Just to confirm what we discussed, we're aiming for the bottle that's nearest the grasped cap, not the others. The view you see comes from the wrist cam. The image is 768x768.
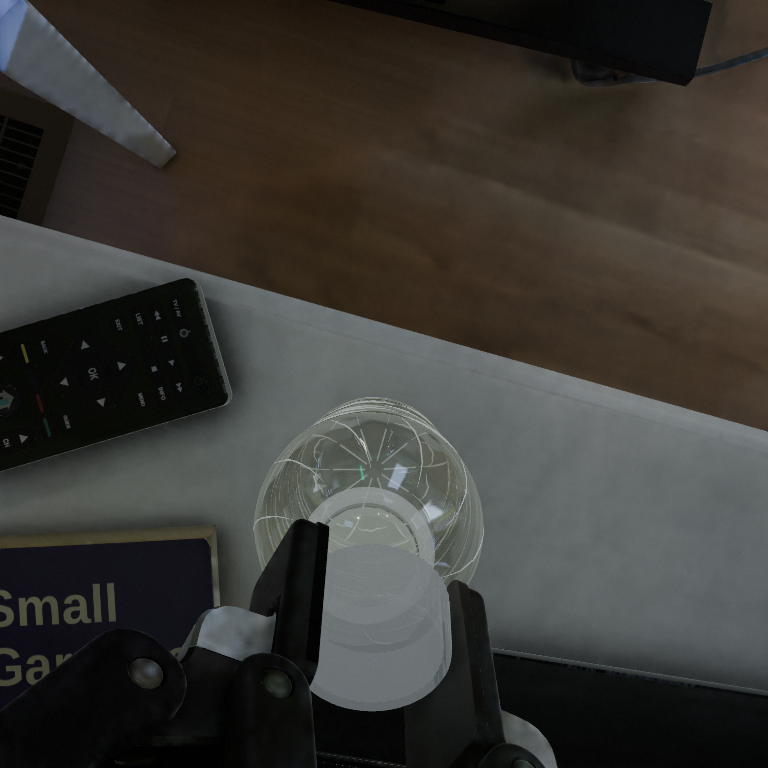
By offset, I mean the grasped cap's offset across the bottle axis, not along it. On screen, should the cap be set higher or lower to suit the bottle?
higher

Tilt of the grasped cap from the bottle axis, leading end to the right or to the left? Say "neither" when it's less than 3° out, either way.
neither

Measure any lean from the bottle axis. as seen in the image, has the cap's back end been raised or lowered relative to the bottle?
it's been lowered.

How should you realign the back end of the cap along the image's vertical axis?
Tilt it up
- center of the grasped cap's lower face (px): (372, 603)
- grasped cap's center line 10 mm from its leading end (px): (371, 643)
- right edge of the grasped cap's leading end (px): (449, 604)
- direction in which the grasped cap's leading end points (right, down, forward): [0.01, -0.48, 0.88]

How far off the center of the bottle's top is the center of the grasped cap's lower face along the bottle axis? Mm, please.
Hard to tell from nearly end-on: probably 10 to 30 mm. A side view would settle it.
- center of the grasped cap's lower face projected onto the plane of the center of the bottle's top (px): (373, 573)
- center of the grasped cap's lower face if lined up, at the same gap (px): (361, 600)
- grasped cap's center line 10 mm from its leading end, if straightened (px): (371, 618)
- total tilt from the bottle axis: 28°
